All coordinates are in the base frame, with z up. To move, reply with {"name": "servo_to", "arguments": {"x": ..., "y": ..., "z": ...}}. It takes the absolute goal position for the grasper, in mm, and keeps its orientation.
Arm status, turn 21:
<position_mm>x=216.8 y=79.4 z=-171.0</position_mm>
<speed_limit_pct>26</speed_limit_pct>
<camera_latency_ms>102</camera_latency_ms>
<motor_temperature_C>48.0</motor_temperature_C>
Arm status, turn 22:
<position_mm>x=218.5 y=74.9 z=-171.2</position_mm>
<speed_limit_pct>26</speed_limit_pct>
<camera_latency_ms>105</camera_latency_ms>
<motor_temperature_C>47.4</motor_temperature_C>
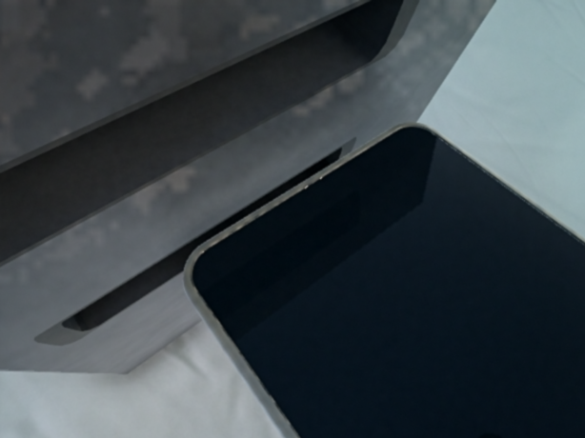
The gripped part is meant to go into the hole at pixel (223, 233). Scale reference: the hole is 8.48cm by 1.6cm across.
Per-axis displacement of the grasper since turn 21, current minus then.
x=1.7 y=-4.5 z=-0.2
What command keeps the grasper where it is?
{"name": "servo_to", "arguments": {"x": 218.5, "y": 74.9, "z": -171.2}}
